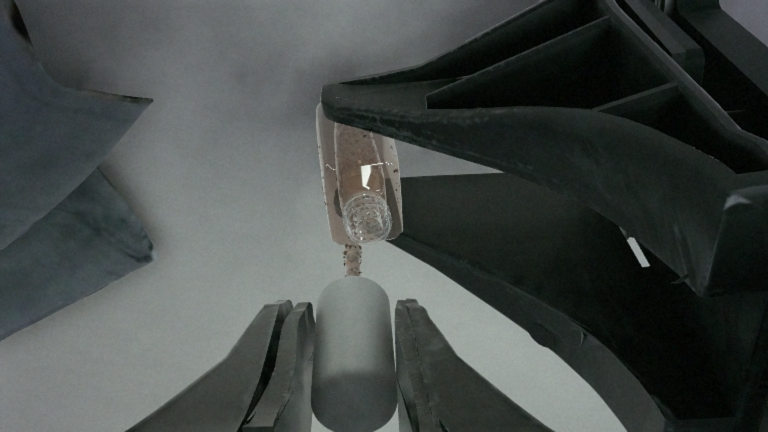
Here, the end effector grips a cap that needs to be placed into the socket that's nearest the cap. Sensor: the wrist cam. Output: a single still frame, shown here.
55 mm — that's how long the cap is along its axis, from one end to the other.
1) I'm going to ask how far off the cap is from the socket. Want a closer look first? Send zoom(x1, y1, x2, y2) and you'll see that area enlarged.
zoom(240, 170, 420, 350)
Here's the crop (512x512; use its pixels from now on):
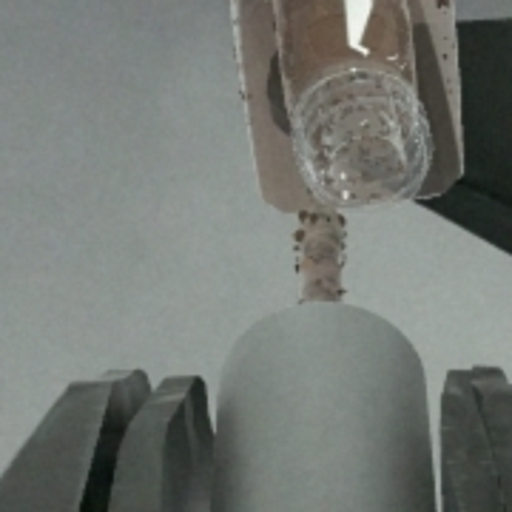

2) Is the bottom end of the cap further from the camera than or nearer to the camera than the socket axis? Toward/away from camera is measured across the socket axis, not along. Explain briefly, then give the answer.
Leading end at (319, 221), socket at (367, 168)
Gap along the axis ≈ 10.7 mm
Pushed straight in, it lands at (310, 147)
Its miss has a component of 29.6 px nearer to the camera
Scale that way ≈ 9.57 px/mm
Offset = 29.6 / 9.57 = 3.1 mm
So: nearer

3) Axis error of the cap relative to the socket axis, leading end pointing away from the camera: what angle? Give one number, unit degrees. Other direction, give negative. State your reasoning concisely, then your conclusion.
Leading end at (319, 221)
30 mm back along its center line: (321, 434)
If it were straight, that would be at (351, 476)
The difference has a component of 43.0 px nearer to the camera
At about 10.75 px/mm, that's 43.0 / 10.75 = 4.0 mm
Its tail end leans asin(4.0 / 30) = 8° that way, so its leading end points further from the camera
So: +8

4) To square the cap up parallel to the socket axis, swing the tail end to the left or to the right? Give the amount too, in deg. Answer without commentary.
3 degrees right

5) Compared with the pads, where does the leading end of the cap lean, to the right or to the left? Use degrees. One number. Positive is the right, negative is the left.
-1

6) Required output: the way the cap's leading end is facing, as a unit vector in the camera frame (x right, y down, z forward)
[-0.04, -0.45, 0.89]

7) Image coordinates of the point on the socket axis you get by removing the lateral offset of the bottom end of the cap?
(379, 243)
